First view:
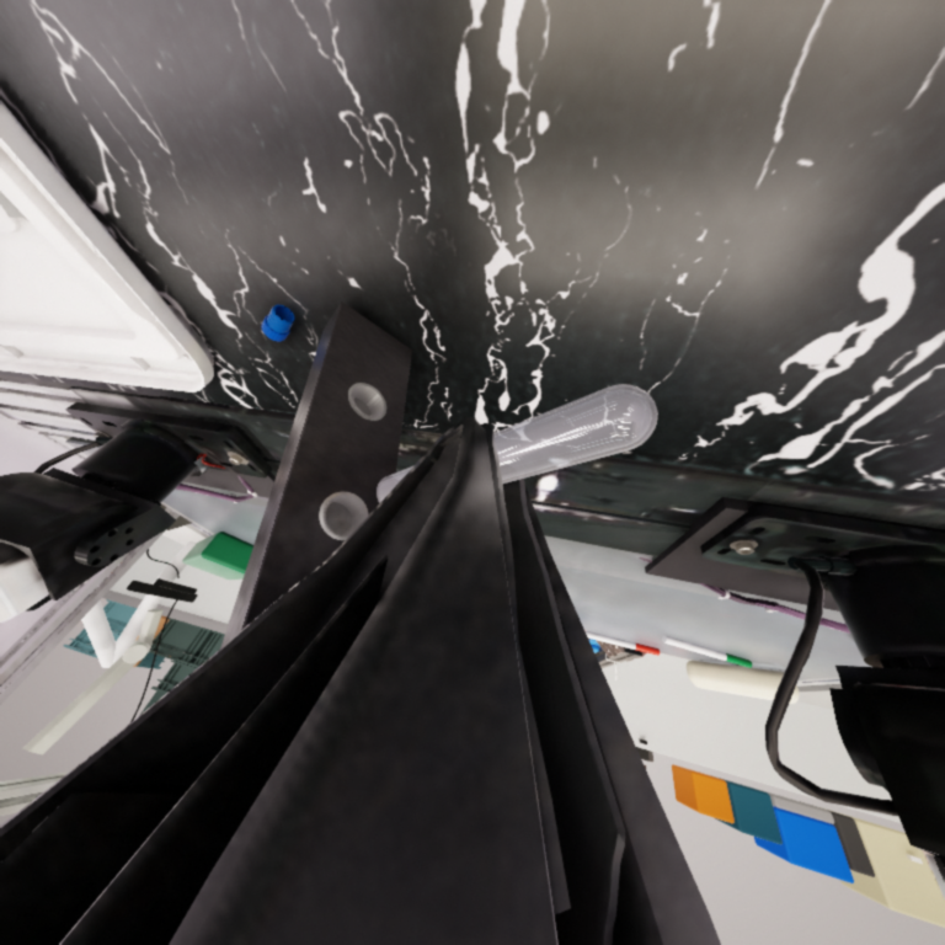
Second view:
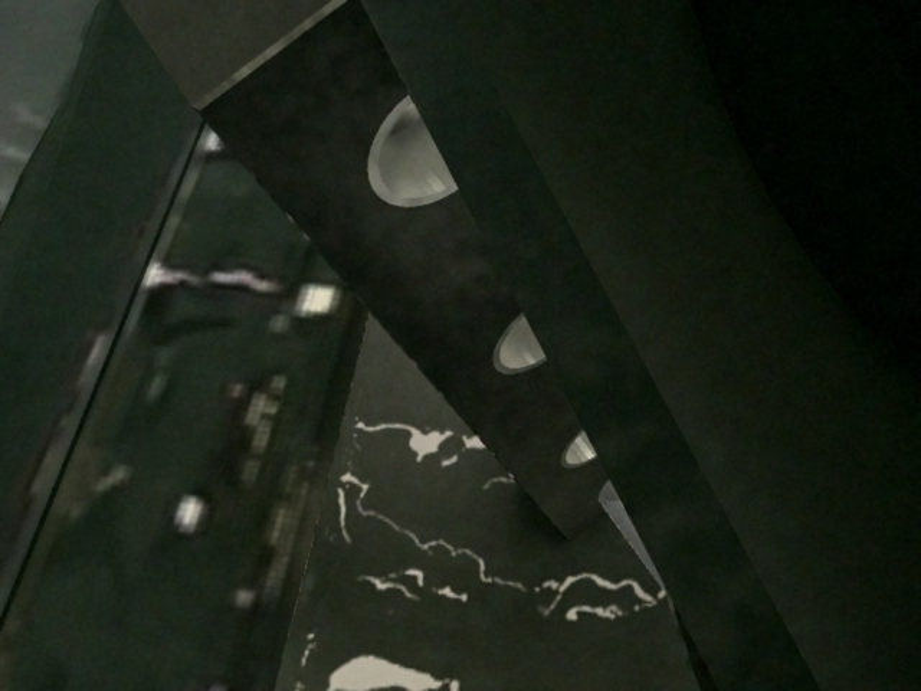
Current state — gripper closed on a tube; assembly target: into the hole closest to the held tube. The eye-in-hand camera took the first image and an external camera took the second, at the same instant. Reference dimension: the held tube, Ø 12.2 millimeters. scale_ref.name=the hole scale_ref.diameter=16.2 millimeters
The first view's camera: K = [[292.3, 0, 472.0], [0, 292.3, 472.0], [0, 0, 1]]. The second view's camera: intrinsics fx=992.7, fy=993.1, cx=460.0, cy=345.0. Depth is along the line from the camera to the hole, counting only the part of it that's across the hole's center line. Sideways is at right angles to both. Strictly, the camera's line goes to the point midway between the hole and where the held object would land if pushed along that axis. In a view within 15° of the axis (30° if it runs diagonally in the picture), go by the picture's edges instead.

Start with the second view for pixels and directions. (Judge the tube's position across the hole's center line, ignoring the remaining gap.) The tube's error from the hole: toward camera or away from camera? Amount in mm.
Away from camera, 2.3 mm.

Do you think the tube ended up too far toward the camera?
No

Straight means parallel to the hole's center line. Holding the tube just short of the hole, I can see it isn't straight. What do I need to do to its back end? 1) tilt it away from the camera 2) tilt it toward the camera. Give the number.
1

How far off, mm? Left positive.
3.5 mm
